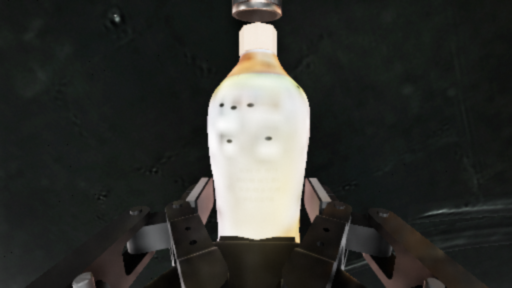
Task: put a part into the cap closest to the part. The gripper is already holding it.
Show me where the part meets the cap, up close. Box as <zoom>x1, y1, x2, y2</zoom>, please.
<zoom>130, 0, 360, 230</zoom>
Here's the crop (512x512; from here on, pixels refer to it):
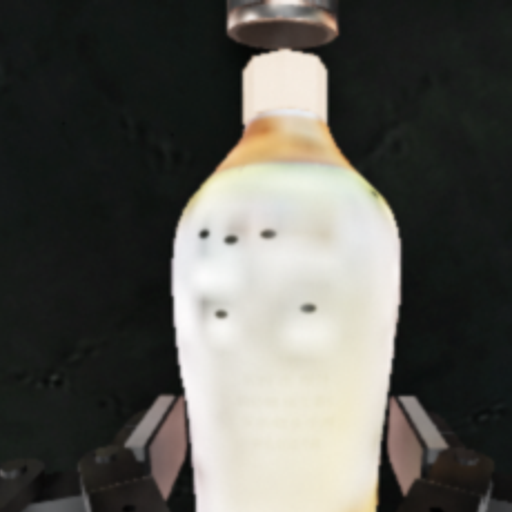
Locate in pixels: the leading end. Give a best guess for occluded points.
(285, 71)
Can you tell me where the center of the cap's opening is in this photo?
(282, 34)
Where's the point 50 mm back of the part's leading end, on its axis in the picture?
(285, 238)
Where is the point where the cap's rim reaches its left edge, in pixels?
(235, 33)
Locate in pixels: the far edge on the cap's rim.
(282, 46)
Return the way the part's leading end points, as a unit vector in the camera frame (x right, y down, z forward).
[0.00, -1.00, -0.06]
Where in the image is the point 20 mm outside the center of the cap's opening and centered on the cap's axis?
(281, 110)
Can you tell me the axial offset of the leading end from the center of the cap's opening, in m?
0.0084 m
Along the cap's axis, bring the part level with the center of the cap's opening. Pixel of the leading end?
(285, 39)
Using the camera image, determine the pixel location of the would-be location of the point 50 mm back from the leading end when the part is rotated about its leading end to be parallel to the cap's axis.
(282, 238)
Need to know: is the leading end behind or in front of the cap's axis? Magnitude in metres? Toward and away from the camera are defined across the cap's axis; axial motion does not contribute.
Hard to tell from this view: probably between 0.0010 m in front and 0.0090 m behind. A closer look or another angle would help.
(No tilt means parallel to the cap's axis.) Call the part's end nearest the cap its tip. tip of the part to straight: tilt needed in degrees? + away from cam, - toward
-14°
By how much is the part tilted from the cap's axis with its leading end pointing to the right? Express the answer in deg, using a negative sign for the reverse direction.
-1
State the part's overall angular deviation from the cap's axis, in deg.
14 degrees
